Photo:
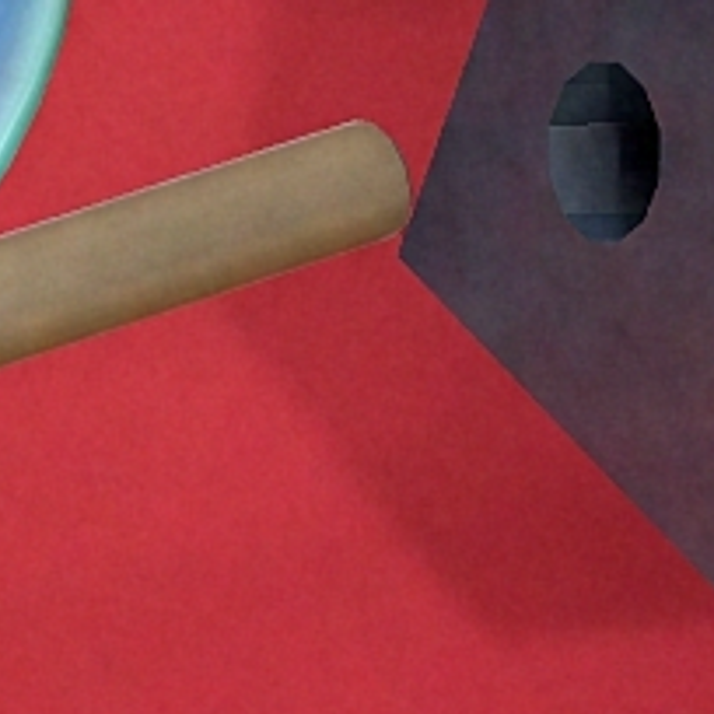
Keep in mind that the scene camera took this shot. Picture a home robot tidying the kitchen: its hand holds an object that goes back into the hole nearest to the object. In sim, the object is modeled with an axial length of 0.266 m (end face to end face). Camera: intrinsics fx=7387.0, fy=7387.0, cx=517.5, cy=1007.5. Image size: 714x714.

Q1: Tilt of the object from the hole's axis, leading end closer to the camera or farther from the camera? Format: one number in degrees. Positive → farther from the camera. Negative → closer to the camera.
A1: -4
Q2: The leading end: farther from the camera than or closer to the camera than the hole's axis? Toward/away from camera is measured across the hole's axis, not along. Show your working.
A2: Leading end at (381, 176), hole at (603, 152)
Gap along the axis ≈ 8.7 mm
Pushed straight in, it lands at (506, 172)
Its miss has a component of 98.3 px farther from the camera
Scale that way ≈ 11.07 px/mm
Offset = 98.3 / 11.07 = 8.9 mm
So: Farther
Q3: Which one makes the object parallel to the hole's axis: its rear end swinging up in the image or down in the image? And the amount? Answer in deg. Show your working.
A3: Leading end at (381, 176)
20 mm back along its center line: (79, 275)
If it were straight, that would be at (82, 184)
The difference has a component of 91.0 px down in the image
At about 18.7 px/mm, that's 91.0 / 18.7 = 4.9 mm
Its rear end leans asin(4.9 / 20) = 14° that way, so its leading end points up in the image
So: Up, 14°
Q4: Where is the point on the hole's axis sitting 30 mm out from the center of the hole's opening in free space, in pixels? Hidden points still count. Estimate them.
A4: (155, 163)
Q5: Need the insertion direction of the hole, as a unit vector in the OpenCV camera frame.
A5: [0.79, -0.09, 0.60]
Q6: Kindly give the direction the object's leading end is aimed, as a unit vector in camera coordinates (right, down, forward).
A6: [0.81, -0.32, 0.50]
